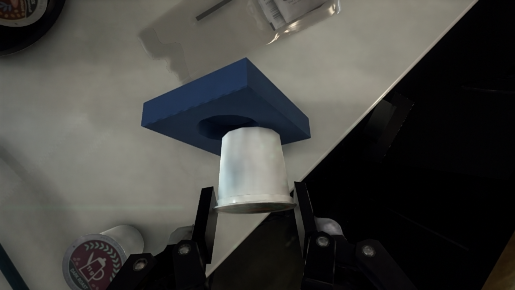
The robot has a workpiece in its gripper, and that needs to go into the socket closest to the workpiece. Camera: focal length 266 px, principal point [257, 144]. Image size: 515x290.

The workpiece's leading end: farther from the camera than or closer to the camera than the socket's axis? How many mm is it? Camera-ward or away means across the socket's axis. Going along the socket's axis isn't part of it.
8.6 mm farther
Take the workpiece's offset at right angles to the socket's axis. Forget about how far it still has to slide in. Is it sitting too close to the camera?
No
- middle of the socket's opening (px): [228, 129]
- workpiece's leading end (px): [251, 137]
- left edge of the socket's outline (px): [195, 129]
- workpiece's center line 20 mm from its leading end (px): [252, 167]
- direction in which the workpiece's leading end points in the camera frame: [-0.05, -0.94, 0.35]
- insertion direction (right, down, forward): [-0.05, -0.94, 0.35]
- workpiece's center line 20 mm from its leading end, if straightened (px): [252, 167]
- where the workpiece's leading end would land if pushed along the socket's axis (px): [250, 134]
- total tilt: 0°
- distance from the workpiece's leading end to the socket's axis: 16.5 mm
